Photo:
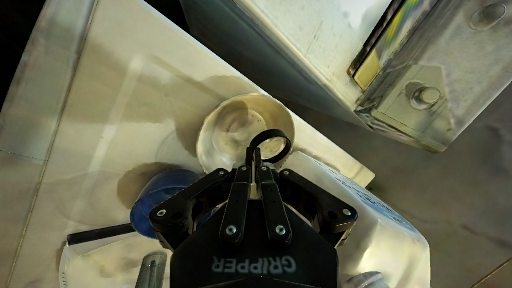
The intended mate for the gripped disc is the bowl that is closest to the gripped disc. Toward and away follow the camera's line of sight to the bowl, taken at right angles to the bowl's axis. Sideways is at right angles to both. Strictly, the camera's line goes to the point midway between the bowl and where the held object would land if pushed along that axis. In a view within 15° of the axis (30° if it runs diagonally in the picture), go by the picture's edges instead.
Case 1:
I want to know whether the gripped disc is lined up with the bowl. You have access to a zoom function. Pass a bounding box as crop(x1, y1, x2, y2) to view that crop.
crop(190, 50, 380, 240)
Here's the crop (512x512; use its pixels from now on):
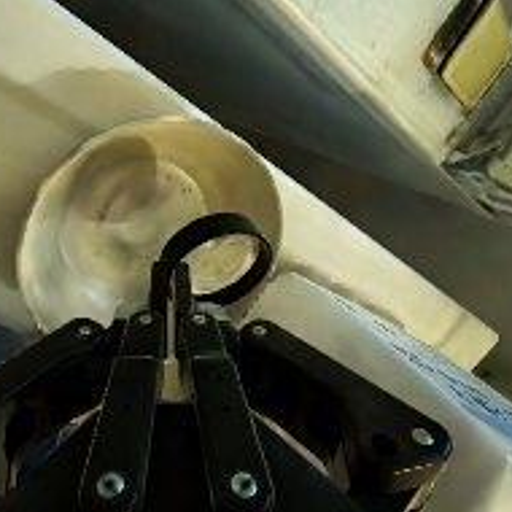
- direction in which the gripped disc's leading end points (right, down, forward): [-0.30, -0.68, 0.67]
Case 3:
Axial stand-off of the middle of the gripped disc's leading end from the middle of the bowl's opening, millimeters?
Hard to tell at this size: probably 13 to 35 mm. A closer look would settle it.
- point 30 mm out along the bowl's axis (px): (183, 289)
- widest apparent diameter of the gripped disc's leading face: 109 px
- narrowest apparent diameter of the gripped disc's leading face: 70 px
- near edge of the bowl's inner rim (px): (77, 154)
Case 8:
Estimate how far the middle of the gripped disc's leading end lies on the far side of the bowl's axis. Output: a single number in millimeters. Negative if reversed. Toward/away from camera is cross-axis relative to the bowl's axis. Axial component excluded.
-2.8
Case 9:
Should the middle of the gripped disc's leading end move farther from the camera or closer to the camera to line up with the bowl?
farther
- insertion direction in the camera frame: [-0.32, -0.43, 0.84]
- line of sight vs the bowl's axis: 32 degrees
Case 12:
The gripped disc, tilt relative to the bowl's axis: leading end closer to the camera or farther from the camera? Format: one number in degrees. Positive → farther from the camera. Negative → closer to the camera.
-15
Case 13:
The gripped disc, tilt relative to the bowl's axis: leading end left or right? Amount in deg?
right, 10 degrees
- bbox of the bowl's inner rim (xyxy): [23, 122, 279, 364]
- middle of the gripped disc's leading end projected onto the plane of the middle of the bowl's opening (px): (190, 232)
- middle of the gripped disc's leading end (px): (209, 254)
